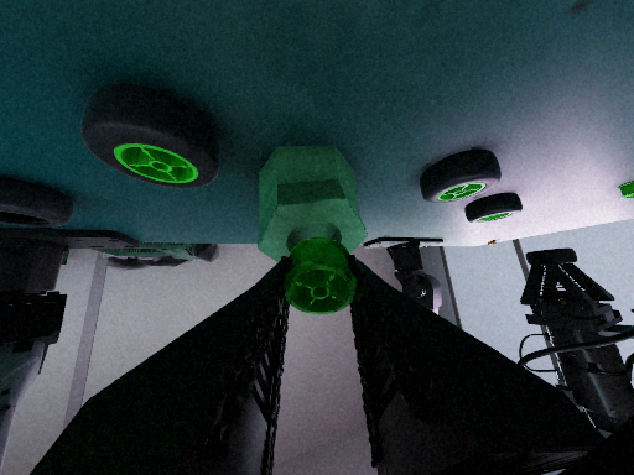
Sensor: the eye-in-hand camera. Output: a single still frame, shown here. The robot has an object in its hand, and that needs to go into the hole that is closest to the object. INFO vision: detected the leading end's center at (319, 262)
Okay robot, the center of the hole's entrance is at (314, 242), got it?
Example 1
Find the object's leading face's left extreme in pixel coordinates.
(289, 266)
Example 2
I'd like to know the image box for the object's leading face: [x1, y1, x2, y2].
[288, 235, 350, 284]
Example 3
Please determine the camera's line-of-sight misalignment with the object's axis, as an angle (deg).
38 deg
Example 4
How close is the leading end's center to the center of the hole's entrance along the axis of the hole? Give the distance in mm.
19.9 mm
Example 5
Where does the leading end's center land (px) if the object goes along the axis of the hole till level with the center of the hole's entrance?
(314, 236)
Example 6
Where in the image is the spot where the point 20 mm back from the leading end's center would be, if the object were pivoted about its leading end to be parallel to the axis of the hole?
(325, 296)
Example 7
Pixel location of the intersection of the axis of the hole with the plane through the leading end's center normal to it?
(319, 267)
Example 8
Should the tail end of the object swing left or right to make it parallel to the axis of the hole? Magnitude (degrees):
right, 6 deg
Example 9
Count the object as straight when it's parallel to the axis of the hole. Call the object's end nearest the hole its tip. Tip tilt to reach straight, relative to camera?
16° toward the camera.
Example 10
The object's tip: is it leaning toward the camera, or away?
away
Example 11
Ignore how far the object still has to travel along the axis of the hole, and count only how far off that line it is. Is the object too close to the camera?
Yes.
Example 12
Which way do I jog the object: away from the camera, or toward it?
away
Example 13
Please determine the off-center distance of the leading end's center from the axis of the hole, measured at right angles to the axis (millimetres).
5.1 mm
